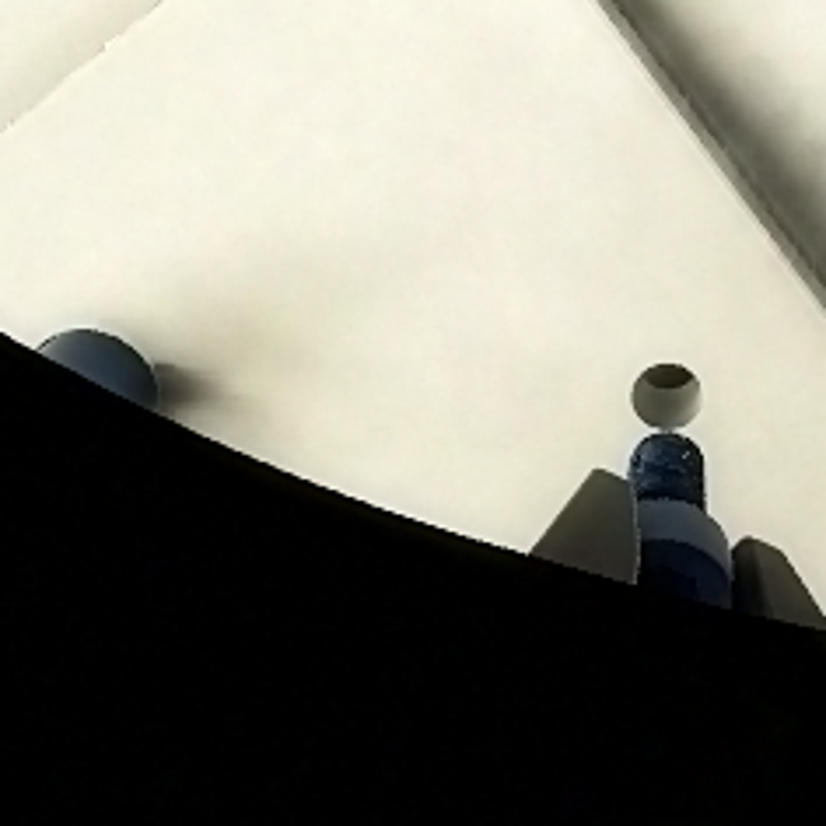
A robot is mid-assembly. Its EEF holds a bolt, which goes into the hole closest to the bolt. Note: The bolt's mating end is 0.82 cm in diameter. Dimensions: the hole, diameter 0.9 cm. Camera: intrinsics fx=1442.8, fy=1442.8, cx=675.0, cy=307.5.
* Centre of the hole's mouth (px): [667, 397]
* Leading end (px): [667, 463]
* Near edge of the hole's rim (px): [667, 363]
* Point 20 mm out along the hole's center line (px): [666, 463]
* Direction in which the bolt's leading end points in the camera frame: [0.01, -0.34, 0.94]
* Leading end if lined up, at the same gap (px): [666, 491]
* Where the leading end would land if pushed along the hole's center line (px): [667, 372]

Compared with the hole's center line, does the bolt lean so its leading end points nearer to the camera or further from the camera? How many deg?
Nearer, 1 degree

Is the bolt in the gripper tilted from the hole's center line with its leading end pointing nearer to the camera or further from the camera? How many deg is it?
Nearer, 1 degree

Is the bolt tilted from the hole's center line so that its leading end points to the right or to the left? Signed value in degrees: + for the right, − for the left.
0

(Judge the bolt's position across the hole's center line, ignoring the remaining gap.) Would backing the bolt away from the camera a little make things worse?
No
